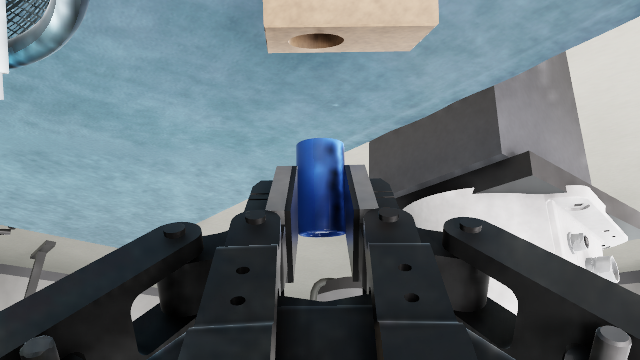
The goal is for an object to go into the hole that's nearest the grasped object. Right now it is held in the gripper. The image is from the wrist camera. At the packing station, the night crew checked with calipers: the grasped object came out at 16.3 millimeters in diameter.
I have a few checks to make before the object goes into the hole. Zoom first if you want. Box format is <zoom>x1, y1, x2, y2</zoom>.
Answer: <zoom>110, 0, 440, 330</zoom>
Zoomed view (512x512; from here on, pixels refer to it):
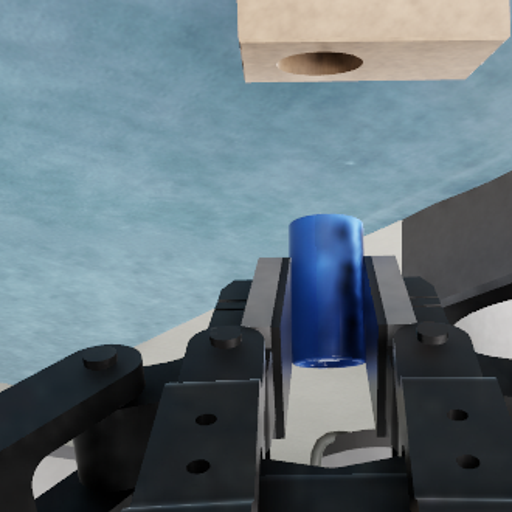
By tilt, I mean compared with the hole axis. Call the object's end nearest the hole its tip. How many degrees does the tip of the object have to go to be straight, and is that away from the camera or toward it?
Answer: 14.9°, toward the camera
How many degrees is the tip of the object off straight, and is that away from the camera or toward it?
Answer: 14.9°, away from the camera
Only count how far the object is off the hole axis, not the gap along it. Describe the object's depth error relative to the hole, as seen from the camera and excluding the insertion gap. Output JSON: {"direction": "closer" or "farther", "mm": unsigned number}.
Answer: {"direction": "farther", "mm": 10.7}
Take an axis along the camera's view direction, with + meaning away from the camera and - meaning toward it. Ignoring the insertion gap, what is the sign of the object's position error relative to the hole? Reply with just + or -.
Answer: +
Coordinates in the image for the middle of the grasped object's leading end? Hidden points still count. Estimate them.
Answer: (325, 225)
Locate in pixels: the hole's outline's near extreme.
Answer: (319, 51)
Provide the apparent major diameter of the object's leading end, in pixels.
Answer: 75
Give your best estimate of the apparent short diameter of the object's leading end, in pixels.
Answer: 23
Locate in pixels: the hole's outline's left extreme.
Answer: (276, 65)
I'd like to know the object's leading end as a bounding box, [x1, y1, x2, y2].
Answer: [288, 213, 362, 236]
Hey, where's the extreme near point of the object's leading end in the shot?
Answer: (325, 213)
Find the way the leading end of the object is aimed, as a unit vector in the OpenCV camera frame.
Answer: [-0.03, -0.97, 0.24]
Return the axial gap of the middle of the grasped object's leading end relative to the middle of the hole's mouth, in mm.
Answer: 31.8
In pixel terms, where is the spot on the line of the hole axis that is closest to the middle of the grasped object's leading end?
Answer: (325, 222)
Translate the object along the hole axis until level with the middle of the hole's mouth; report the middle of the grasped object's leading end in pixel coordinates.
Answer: (320, 77)
